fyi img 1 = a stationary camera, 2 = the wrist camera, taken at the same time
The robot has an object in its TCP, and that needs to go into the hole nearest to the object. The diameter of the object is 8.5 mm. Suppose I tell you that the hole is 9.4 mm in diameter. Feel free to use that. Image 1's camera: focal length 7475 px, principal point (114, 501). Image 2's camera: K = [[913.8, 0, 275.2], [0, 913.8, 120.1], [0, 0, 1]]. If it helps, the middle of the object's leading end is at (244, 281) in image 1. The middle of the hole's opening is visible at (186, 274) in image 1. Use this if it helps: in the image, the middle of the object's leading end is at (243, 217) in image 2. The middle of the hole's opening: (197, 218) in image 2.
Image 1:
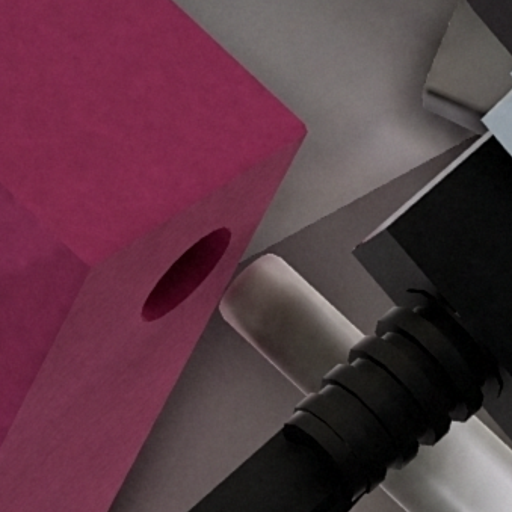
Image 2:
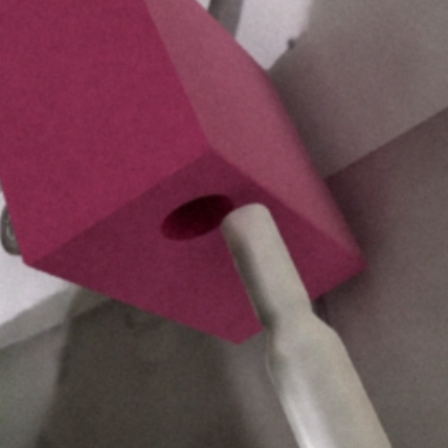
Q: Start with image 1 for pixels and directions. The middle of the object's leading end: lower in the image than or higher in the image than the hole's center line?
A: Higher
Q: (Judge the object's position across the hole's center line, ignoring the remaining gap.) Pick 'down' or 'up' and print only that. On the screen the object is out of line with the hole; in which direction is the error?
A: up
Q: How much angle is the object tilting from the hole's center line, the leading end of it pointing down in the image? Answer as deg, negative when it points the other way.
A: +0.5
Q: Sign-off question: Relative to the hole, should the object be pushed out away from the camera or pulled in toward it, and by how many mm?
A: In toward the camera, 4.2 mm
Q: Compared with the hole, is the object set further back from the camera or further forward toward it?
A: Further back
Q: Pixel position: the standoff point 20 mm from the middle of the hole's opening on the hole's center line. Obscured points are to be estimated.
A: (376, 454)
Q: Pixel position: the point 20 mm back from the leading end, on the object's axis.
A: (435, 457)
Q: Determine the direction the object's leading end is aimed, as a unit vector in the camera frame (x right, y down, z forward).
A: [-0.70, -0.66, 0.27]
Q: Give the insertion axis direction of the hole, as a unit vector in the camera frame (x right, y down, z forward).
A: [-0.70, -0.67, 0.25]
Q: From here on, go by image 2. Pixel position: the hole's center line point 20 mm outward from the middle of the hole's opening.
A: (261, 368)
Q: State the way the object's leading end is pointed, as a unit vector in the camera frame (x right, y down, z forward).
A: [-0.38, -0.76, 0.53]
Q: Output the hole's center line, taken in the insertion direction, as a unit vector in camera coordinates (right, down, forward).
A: [-0.39, -0.76, 0.52]
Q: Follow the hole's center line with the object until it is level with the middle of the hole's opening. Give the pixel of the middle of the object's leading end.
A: (235, 200)
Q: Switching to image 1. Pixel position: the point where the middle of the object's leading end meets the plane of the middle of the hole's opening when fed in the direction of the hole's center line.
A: (221, 259)
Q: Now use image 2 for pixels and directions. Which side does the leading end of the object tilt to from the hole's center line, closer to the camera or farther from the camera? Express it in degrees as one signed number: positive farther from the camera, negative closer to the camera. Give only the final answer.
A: +0.7
